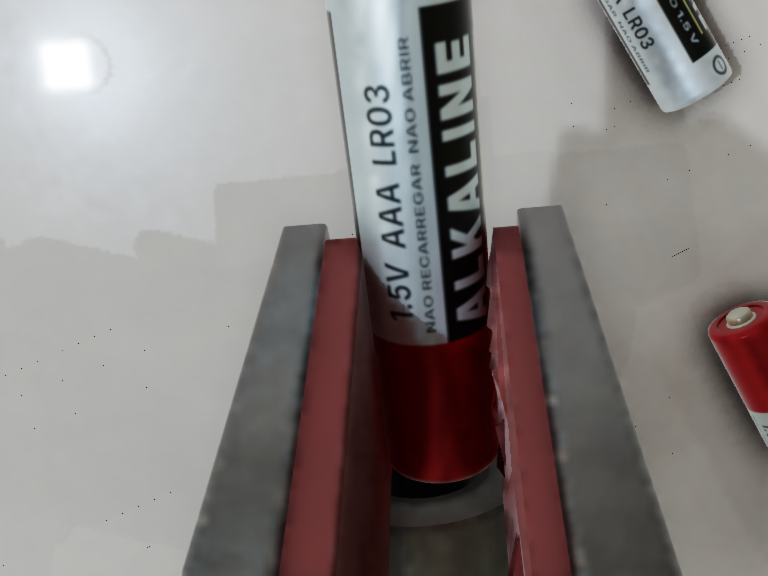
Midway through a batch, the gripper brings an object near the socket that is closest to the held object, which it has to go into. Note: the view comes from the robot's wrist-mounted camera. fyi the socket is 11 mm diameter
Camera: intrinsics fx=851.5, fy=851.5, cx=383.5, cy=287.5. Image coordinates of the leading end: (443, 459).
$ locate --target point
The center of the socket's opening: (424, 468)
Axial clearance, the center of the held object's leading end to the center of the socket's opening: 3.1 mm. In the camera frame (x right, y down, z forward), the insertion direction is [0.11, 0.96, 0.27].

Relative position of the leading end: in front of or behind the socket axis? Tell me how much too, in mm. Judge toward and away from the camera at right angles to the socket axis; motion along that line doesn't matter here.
In front, 4.6 mm
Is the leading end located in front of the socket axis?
Yes
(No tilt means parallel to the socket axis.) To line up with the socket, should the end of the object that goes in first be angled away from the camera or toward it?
toward
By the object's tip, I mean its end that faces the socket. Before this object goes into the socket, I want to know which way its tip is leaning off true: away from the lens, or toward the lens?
Away from the lens
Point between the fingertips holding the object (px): (432, 326)
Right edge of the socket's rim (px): (481, 462)
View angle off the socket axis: 62°
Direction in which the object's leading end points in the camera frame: [0.11, 0.90, 0.42]
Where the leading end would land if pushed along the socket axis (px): (446, 490)
